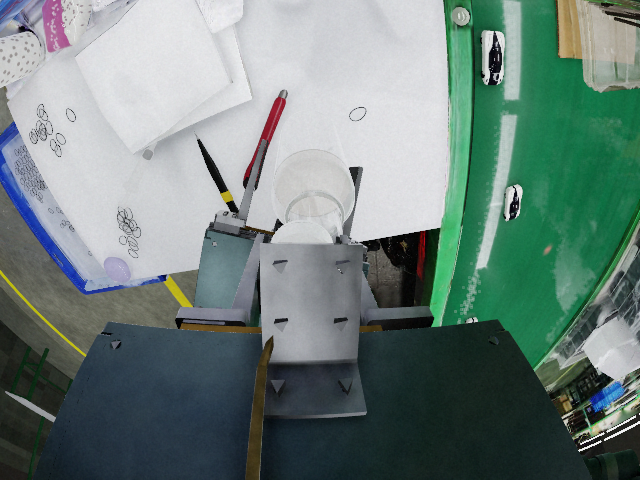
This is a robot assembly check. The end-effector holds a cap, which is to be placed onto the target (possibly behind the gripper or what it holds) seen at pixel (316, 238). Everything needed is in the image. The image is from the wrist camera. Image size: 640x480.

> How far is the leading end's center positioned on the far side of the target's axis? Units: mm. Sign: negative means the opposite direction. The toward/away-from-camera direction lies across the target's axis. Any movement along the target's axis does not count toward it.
+2

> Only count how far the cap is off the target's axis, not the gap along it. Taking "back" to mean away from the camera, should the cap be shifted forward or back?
forward

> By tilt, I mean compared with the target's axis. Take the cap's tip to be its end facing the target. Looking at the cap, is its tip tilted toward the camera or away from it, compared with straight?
away
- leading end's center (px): (301, 248)
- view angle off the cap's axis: 29°
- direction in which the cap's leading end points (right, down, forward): [-0.07, -0.46, 0.89]
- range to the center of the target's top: 18.4 cm
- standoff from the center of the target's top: 7 mm
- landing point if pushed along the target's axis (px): (301, 241)
